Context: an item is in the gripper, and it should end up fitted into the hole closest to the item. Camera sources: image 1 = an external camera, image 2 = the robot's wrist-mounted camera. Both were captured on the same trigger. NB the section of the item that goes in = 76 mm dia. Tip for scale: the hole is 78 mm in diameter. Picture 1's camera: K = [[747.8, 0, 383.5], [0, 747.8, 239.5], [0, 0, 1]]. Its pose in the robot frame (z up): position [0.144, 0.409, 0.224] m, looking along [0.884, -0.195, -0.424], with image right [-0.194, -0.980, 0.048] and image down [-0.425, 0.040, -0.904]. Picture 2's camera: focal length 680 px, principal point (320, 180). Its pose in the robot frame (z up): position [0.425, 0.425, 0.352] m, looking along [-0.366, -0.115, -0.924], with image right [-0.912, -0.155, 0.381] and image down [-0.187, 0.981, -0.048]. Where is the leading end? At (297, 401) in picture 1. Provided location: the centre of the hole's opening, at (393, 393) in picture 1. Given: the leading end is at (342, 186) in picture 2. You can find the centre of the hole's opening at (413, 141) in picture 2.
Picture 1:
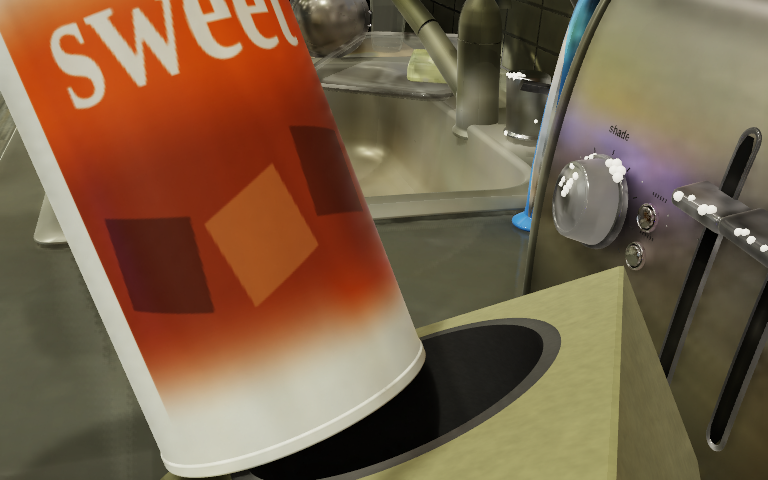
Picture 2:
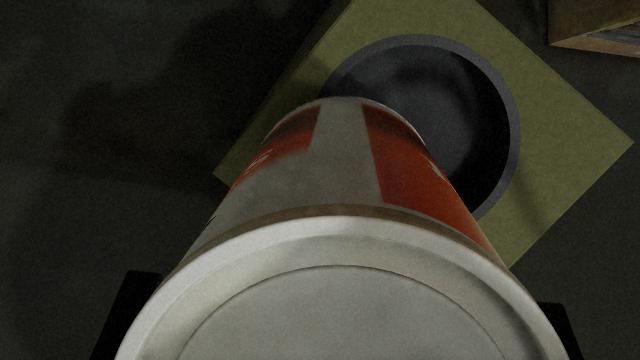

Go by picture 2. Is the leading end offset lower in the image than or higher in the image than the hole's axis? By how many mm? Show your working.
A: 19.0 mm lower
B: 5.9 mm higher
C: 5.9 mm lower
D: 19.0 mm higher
Leading end at (342, 186), hole at (413, 141)
Gap along the axis ≈ 1.8 mm
Pushed straight in, it lands at (342, 185)
Its miss has a component of 44.8 px toward the bottom of the picture
Scale that way ≈ 2.36 px/mm
Offset = 44.8 / 2.36 = 19.0 mm
Answer: A
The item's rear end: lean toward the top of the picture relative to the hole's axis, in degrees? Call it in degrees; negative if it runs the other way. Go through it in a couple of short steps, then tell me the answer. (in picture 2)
Leading end at (342, 186)
50 mm back along its center line: (342, 220)
If it were straight, that would be at (337, 223)
The difference has a component of 2.6 px toward the top of the picture
At about 2.78 px/mm, that's 2.6 / 2.78 = 0.9 mm
Its rear end leans asin(0.9 / 50) = 1° that way, so its leading end points toward the bottom of the picture
Answer: 1
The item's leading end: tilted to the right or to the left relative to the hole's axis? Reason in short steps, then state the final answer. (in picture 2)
Leading end at (342, 186)
50 mm back along its center line: (342, 220)
If it were straight, that would be at (337, 223)
The difference has a component of 4.3 px to the right
At about 2.91 px/mm, that's 4.3 / 2.91 = 1.5 mm
Its rear end leans asin(1.5 / 50) = 2° that way, so its leading end points to the left
Answer: left
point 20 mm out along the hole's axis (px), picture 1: (362, 320)
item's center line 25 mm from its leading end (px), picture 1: (263, 318)
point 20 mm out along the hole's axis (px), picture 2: (416, 151)
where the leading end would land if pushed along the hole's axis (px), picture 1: (299, 406)
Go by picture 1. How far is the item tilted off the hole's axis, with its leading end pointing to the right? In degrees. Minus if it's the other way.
-1
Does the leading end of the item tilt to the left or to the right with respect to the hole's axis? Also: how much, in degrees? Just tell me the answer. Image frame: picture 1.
1° left
